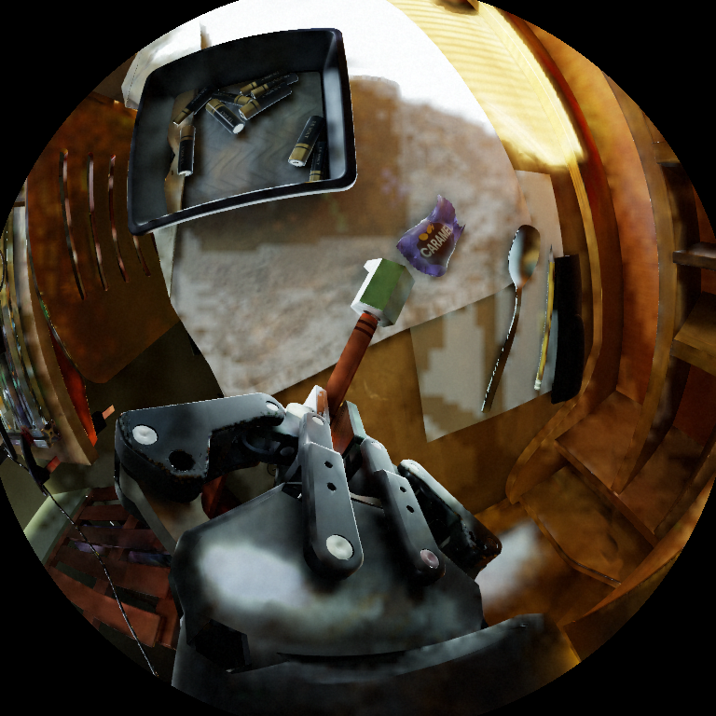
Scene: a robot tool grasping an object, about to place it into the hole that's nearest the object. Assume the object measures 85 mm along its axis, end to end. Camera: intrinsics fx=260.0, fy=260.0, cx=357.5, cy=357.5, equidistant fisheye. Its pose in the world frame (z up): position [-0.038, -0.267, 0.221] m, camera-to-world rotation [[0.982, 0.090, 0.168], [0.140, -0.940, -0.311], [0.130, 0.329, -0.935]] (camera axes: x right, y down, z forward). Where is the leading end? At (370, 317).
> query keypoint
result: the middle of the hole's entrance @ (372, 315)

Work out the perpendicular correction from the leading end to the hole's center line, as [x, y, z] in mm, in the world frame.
[0.3, -0.8, -1.4]
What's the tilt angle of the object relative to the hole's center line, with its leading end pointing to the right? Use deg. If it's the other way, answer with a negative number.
-1
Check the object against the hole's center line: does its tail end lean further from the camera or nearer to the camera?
nearer
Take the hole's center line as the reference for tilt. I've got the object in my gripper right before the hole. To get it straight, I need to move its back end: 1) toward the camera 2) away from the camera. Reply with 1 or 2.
2
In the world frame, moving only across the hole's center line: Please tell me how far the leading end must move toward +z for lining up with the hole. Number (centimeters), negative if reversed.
-0.14
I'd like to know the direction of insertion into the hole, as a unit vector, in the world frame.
[0.38, 0.84, -0.38]
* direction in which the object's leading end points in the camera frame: [0.42, -0.88, 0.22]
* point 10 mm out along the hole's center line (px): (364, 329)
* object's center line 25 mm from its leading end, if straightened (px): (352, 353)
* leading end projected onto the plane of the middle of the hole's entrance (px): (372, 314)
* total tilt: 4°
